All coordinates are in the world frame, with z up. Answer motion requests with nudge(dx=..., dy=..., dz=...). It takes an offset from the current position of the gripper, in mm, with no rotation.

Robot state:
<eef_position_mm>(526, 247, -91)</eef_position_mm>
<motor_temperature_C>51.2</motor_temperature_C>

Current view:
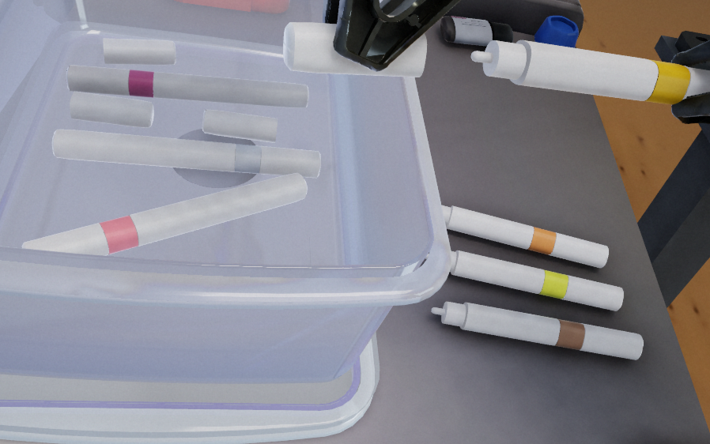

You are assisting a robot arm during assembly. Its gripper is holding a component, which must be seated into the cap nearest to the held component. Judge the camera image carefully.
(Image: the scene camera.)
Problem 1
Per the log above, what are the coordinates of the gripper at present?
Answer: (526, 247, -91)
